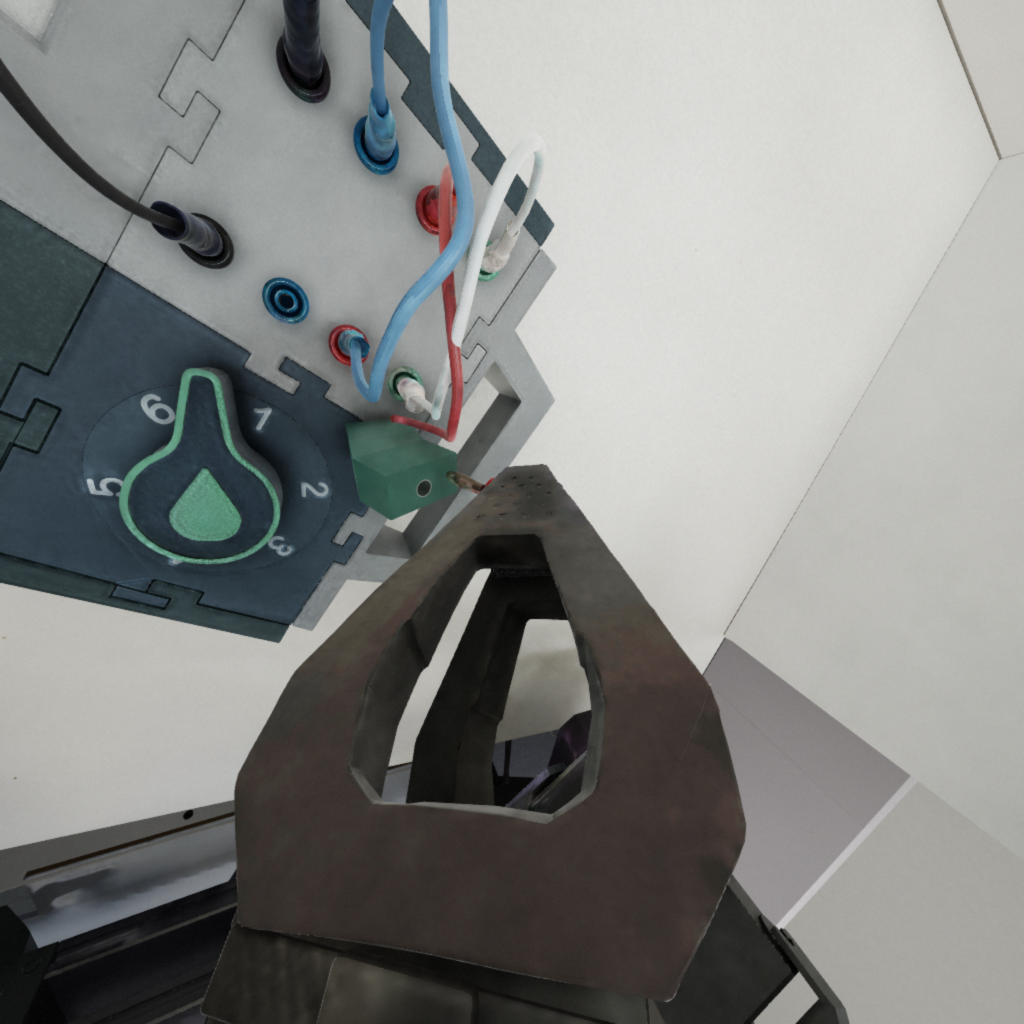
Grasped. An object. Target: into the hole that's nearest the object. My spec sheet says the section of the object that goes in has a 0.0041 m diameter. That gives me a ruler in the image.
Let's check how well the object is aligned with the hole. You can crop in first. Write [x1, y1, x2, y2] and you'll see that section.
[400, 400, 510, 510]
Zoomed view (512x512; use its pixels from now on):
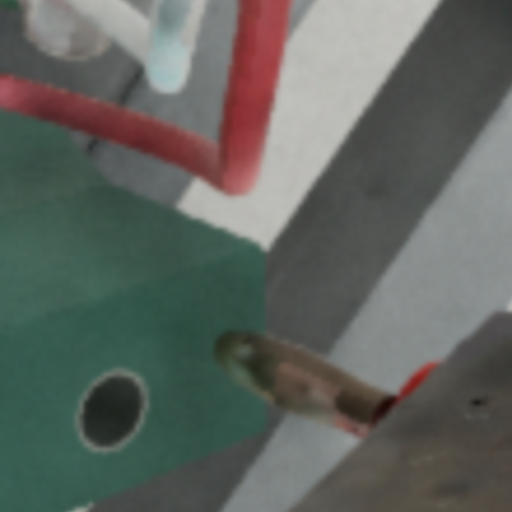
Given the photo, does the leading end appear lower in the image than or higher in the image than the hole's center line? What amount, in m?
Higher, 0.0070 m
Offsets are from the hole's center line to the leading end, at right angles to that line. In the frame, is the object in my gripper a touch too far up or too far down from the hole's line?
up
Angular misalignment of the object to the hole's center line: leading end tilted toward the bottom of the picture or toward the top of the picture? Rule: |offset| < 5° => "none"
none
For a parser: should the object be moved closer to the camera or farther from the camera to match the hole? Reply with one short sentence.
It should be moved closer to the camera.
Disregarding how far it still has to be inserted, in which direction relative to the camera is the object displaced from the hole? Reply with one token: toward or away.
away
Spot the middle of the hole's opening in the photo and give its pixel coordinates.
[112, 411]
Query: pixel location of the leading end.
[226, 348]
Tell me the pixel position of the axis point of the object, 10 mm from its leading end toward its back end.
[332, 397]
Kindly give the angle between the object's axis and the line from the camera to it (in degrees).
46°
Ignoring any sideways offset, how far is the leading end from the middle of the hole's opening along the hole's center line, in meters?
0.0024 m
